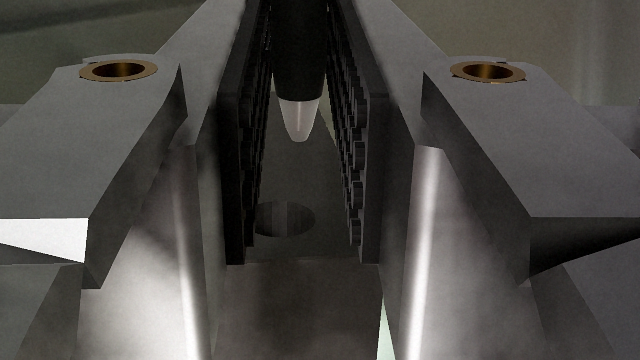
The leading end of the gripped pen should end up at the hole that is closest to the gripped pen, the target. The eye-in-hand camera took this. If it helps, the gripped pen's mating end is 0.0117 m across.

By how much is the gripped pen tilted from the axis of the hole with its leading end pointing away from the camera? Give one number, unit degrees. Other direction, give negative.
0
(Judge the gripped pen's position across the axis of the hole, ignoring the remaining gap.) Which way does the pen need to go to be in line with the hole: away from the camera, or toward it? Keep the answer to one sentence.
It needs to go toward the camera.
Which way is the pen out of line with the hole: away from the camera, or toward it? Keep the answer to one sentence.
It is out of line away from the camera.
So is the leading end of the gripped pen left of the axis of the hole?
No
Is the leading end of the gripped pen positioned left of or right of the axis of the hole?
Right
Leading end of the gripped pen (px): (299, 139)
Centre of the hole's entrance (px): (279, 218)
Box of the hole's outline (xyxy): [242, 200, 316, 237]
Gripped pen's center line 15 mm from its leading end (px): (299, 71)
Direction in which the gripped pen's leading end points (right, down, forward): [-0.01, 0.90, 0.43]
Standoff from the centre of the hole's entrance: 18 mm
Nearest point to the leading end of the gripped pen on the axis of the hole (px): (279, 143)
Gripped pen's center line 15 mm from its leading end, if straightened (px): (300, 71)
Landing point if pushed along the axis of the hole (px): (297, 212)
